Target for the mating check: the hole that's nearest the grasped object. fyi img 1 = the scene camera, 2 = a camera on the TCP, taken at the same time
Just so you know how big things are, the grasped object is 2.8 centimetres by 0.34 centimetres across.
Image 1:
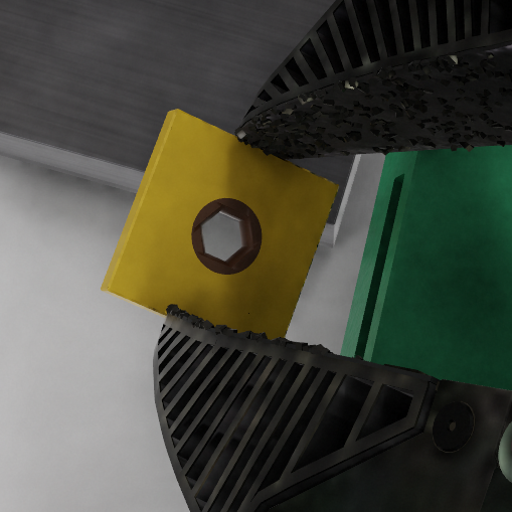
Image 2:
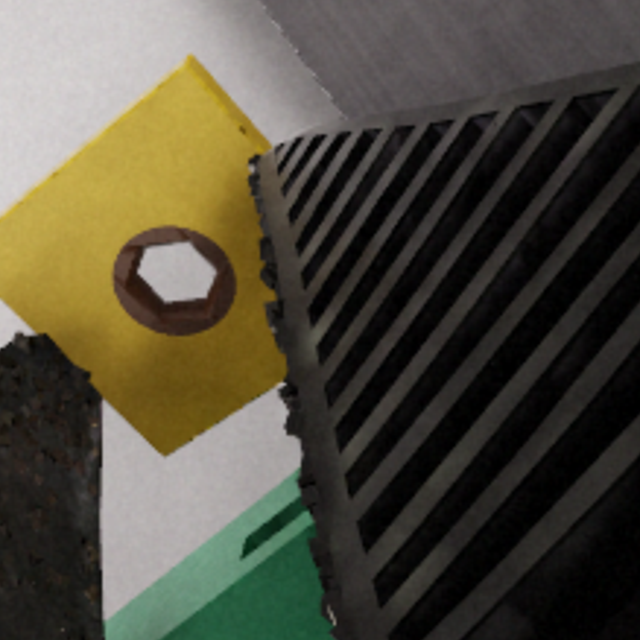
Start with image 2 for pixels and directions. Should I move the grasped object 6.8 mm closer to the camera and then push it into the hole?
Not yet. Swing the grasped object's tail end 10° farther from the camera, pivoting on its leading end. Roll it 6° counterclockwise, as seen from its tail end. Then make that move, and guide it straight in.

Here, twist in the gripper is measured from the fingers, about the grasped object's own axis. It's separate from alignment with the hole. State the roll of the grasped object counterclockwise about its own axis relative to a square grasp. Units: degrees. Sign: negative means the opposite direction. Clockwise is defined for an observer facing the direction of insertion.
-1

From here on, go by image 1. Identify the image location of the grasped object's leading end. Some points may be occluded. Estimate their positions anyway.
[303, 273]

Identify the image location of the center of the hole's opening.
[379, 267]

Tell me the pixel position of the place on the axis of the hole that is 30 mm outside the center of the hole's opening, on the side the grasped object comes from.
[183, 206]

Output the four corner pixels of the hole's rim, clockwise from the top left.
[394, 178], [405, 172], [362, 361], [352, 364]

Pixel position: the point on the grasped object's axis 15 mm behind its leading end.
[216, 233]

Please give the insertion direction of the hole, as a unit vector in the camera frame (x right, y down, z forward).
[0.95, 0.29, 0.14]

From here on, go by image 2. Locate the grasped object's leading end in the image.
[276, 378]

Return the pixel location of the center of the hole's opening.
[358, 459]

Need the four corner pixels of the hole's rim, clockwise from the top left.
[245, 538], [484, 351], [489, 369], [239, 561]

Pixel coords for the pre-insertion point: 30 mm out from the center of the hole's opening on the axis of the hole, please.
[119, 213]

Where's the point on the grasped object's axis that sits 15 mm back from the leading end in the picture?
[169, 265]

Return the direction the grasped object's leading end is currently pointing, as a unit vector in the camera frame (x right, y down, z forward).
[0.65, 0.69, 0.31]

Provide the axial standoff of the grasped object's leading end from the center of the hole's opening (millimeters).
8.8

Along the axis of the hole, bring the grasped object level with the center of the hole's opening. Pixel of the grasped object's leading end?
[340, 443]

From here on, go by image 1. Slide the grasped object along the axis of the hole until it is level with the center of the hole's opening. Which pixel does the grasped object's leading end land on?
[359, 290]
